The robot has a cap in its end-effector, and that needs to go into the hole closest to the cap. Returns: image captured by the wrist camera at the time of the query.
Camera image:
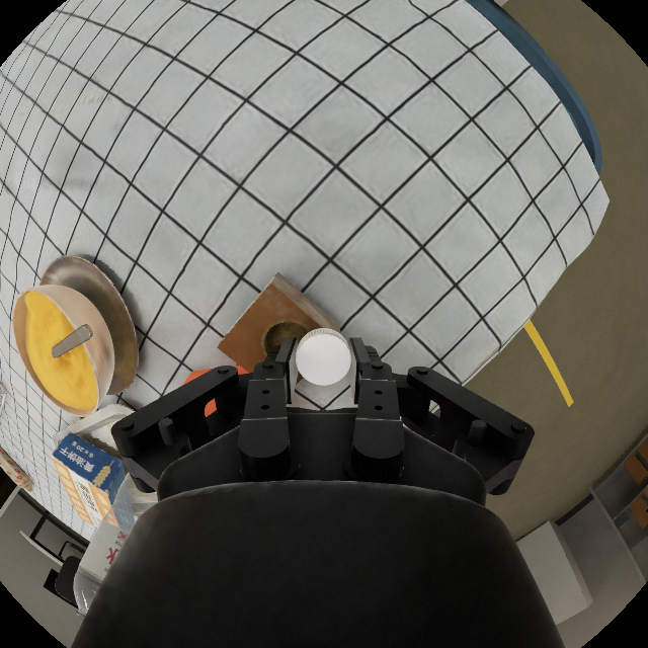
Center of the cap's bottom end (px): (323, 353)
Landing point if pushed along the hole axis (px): (323, 341)
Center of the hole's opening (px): (289, 345)
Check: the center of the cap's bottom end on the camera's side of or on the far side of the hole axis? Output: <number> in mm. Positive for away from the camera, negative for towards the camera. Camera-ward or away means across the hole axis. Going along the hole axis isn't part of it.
-5.6
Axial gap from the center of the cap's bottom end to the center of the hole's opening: 14.8 mm
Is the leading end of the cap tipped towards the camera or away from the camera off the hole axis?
Away
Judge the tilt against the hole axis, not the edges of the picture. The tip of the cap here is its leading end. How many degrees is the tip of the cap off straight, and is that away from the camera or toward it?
12°, away from the camera
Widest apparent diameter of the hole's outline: 50 px
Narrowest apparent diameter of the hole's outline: 44 px
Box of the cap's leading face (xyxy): [297, 327, 349, 377]
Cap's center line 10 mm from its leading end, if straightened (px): (323, 362)
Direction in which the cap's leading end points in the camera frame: [0.00, -0.20, 0.98]
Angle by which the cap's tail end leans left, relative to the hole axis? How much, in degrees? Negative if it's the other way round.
1
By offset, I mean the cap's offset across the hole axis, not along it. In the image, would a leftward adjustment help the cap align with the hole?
Yes
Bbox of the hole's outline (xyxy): [264, 322, 314, 366]
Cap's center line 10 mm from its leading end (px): (323, 359)
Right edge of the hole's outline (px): (314, 348)
